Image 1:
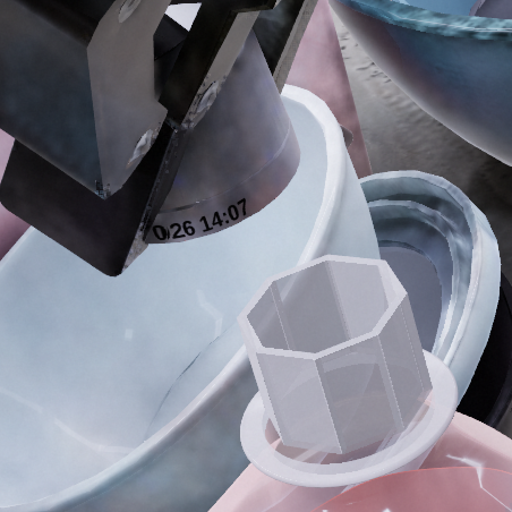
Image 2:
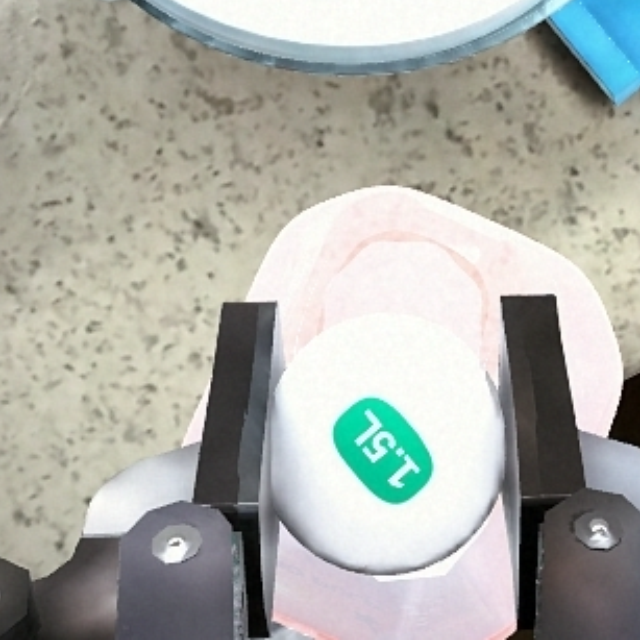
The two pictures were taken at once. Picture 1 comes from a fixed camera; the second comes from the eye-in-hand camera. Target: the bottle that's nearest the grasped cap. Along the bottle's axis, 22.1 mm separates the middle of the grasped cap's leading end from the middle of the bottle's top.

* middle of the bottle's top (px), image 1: (320, 305)
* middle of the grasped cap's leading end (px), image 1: (196, 181)
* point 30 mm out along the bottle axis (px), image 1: (272, 137)
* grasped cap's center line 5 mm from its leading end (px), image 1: (186, 153)
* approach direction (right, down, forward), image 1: [0.22, 0.82, 0.53]
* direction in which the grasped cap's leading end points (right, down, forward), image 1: [0.25, 0.82, 0.52]
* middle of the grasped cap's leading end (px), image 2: (387, 429)
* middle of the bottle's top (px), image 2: (406, 498)
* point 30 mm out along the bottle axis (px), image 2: (406, 549)
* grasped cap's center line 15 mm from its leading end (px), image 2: (385, 445)
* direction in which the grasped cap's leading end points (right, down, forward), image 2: [-0.04, 0.08, 1.00]
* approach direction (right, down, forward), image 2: [-0.04, 0.05, 1.00]
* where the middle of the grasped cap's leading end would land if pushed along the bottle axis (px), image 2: (388, 404)
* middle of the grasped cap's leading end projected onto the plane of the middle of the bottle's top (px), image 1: (233, 301)
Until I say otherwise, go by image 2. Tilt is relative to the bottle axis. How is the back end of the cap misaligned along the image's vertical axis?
Tilted up
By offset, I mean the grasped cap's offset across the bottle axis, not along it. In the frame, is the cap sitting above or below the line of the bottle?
Above
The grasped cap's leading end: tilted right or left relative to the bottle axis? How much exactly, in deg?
0.4° right
